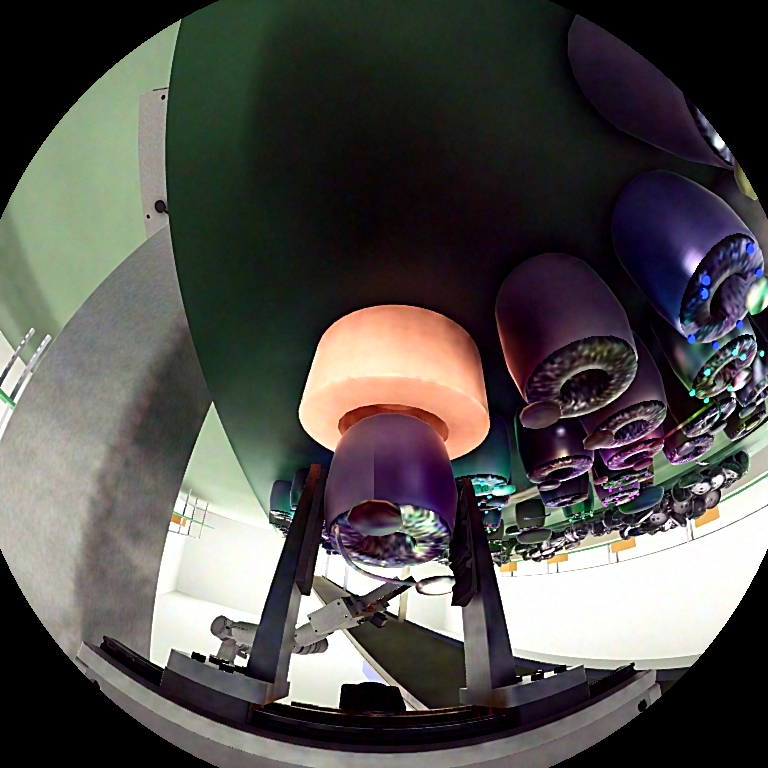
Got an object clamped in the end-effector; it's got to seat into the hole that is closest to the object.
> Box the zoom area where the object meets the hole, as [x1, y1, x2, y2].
[260, 300, 530, 570]
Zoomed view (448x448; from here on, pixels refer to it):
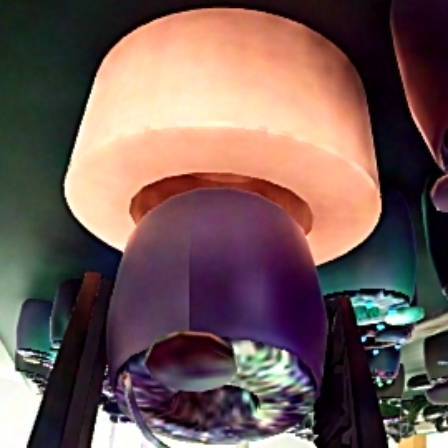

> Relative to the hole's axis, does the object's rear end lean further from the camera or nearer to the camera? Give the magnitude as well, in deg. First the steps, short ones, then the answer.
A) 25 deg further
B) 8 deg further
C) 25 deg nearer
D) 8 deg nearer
If it were straight, the object would be seen about 68° from end-on
It's seen about 43° from end-on
Its rear end leans 68 - 43 = 25° nearer to the camera, so its leading end points further from the camera
Answer: C
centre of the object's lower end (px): (218, 256)
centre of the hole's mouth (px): (220, 222)
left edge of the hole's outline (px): (129, 214)
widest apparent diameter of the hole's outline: 185 px
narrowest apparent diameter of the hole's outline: 83 px
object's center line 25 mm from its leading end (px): (216, 327)
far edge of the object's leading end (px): (215, 313)
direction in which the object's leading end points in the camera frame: [0.03, -0.49, 0.87]
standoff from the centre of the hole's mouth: 10.5 mm
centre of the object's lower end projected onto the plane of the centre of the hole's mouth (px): (221, 223)
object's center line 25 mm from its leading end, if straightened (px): (210, 345)
